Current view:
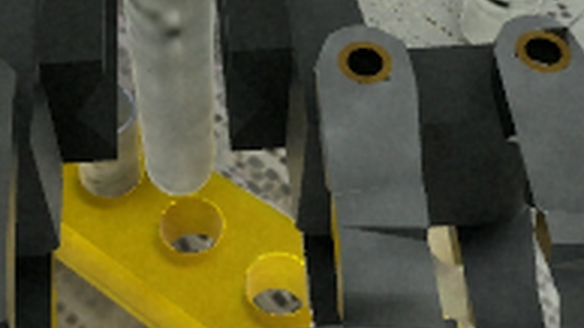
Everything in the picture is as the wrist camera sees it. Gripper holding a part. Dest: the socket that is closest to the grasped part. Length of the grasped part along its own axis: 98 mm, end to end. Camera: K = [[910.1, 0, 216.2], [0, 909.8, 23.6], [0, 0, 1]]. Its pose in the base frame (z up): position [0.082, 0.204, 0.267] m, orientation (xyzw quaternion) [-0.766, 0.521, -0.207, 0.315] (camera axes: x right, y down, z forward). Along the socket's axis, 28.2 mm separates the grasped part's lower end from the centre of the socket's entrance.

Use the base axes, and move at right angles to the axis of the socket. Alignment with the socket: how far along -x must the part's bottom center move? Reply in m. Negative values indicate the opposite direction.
-0.0047
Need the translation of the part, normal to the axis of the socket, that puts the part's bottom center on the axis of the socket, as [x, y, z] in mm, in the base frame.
[4.7, 0.3, 0.0]
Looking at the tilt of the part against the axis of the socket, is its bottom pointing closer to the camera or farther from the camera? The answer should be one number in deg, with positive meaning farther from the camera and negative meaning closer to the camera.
1
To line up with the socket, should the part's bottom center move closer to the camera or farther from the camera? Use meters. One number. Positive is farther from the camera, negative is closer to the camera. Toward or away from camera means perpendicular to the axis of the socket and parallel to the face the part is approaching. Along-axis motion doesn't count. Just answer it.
0.0044
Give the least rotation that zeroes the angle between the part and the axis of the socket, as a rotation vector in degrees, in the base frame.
[0, 1, 0]
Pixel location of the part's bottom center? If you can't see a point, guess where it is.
[180, 174]
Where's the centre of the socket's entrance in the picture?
[191, 224]
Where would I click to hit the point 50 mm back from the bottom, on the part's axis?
[170, 25]
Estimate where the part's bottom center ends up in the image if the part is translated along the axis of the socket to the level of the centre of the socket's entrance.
[185, 239]
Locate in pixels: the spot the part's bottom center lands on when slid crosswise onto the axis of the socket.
[187, 158]
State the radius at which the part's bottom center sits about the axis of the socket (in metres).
0.0047 m
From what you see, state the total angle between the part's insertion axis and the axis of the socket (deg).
1°
